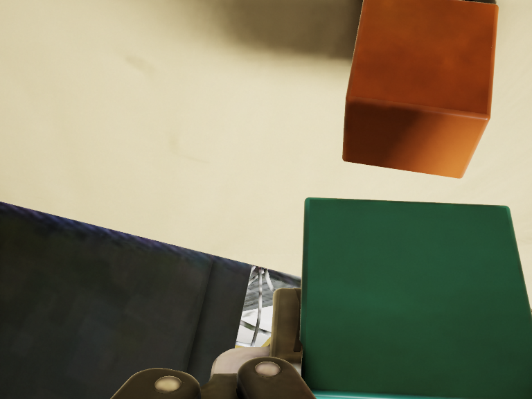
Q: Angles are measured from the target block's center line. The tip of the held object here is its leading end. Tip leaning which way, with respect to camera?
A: Away from the camera.
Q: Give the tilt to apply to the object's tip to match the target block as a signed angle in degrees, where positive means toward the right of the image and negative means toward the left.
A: +9°
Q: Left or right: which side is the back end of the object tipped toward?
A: Right
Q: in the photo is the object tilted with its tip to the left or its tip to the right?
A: left
